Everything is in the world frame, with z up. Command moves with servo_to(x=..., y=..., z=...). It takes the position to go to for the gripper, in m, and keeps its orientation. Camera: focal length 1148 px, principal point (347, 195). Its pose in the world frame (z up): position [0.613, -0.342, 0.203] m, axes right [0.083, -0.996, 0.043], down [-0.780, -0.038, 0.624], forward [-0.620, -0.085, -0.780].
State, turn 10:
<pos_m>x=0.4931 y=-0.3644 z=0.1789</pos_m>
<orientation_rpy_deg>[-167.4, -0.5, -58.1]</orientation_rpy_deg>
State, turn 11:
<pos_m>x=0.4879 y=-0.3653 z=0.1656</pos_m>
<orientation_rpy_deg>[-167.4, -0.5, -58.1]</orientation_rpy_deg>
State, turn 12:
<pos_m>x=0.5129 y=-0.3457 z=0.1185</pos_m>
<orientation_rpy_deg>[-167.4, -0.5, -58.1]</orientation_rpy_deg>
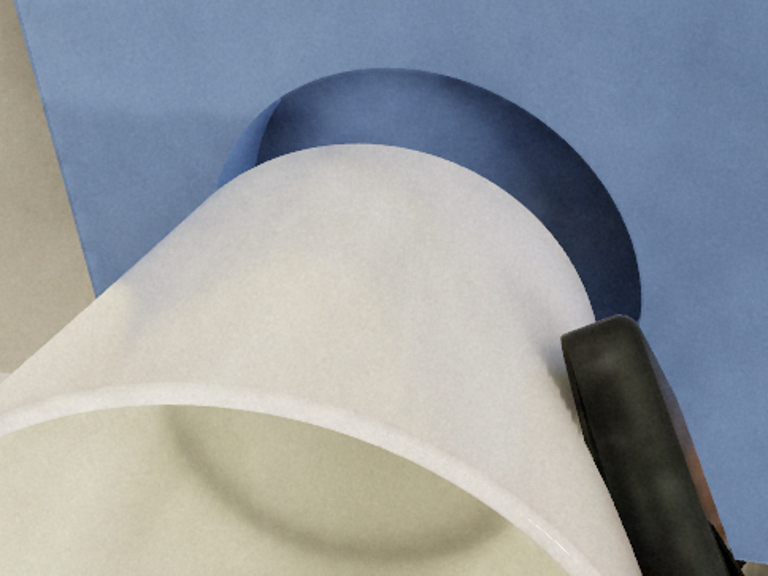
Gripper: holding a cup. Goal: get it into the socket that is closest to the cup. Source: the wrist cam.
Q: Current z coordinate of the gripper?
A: 0.1185 m

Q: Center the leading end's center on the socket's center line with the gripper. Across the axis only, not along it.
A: servo_to(x=0.5167, y=-0.3462, z=0.1182)
